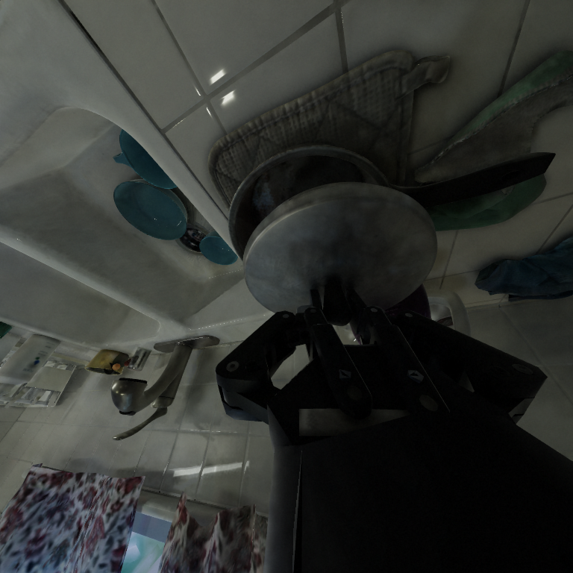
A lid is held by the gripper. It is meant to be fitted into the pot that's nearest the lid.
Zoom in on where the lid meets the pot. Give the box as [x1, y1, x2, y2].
[170, 30, 510, 370]
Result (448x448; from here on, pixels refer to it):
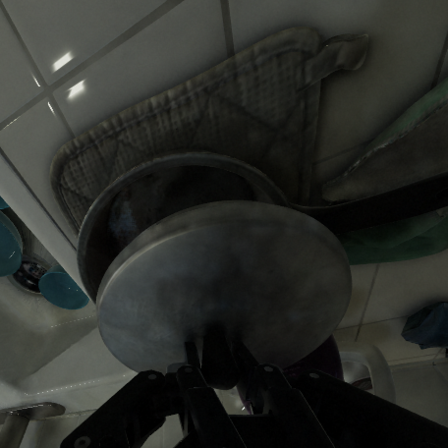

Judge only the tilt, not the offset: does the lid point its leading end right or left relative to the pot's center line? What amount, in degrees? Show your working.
Leading end at (210, 308)
50 mm back along its center line: (220, 368)
If it were straight, that would be at (218, 368)
The difference has a component of 1.8 px right
At about 1.73 px/mm, that's 1.8 / 1.73 = 1.0 mm
Its back end leans asin(1.0 / 50) = 1° that way, so its leading end points left
So: Left, 1°

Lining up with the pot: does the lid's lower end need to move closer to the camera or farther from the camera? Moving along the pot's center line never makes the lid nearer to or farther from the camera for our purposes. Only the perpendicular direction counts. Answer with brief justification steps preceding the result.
Leading end at (210, 308), pot at (184, 277)
Gap along the axis ≈ 31.4 mm
Pushed straight in, it lands at (206, 280)
Its miss has a component of 6.4 px farther from the camera
Scale that way ≈ 1.0 px/mm
Offset = 6.4 / 1.0 = 6.4 mm
So: Closer
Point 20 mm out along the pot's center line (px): (185, 294)
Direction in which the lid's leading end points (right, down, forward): [0.02, -0.79, 0.61]
